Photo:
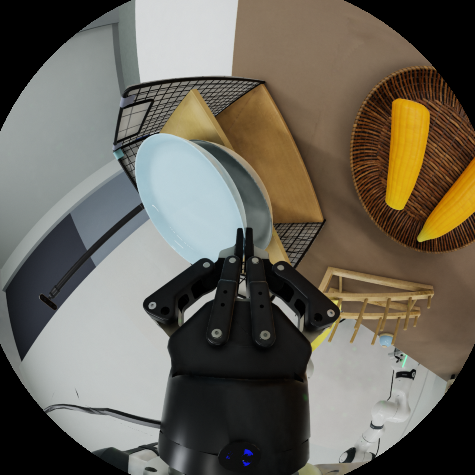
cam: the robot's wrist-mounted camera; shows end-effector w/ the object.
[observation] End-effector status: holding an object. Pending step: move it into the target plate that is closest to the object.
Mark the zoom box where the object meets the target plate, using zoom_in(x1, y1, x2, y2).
zoom_in(70, 60, 310, 300)
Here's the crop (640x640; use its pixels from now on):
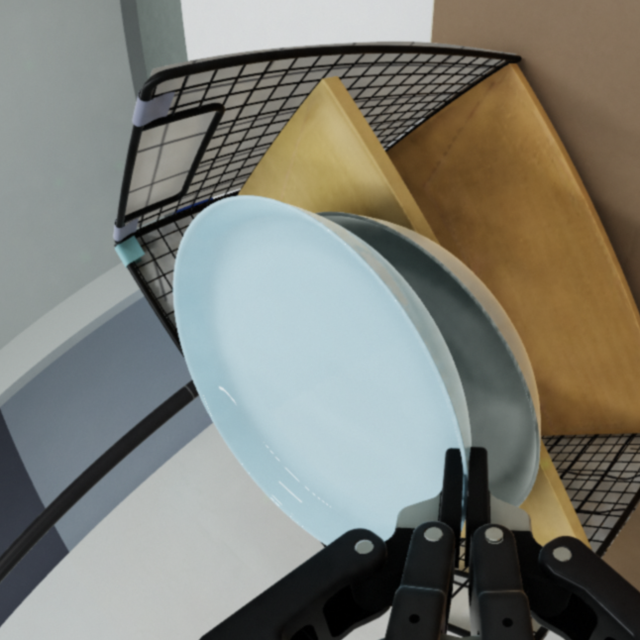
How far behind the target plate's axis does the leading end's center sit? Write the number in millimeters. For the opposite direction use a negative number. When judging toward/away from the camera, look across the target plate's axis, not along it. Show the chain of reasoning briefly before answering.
Leading end at (322, 384), target plate at (377, 386)
Gap along the axis ≈ 27.5 mm
Pushed straight in, it lands at (363, 352)
Its miss has a component of 10.0 px toward the viewer
Scale that way ≈ 1.03 px/mm
Offset = 10.0 / 1.03 = 9.7 mm
So: -9.7
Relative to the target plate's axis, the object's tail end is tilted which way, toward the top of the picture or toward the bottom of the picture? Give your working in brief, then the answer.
Leading end at (322, 384)
20 mm back along its center line: (290, 406)
If it were straight, that would be at (290, 409)
The difference has a component of 2.6 px toward the top of the picture
At about 2.26 px/mm, that's 2.6 / 2.26 = 1.2 mm
Its tail end leans asin(1.2 / 20) = 3° that way, so its leading end points toward the bottom of the picture
So: up
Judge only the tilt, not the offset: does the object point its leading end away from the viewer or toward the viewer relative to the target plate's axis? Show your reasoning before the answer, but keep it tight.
If it were straight, the object would be seen about 65° from end-on
It's seen about 58° from end-on
Its tail end leans 65 - 58 = 7° toward the viewer, so its leading end points away from the viewer
So: away
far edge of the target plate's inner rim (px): (322, 425)
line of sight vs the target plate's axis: 60°
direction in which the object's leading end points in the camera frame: [0.56, -0.57, 0.60]
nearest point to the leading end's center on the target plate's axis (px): (339, 418)
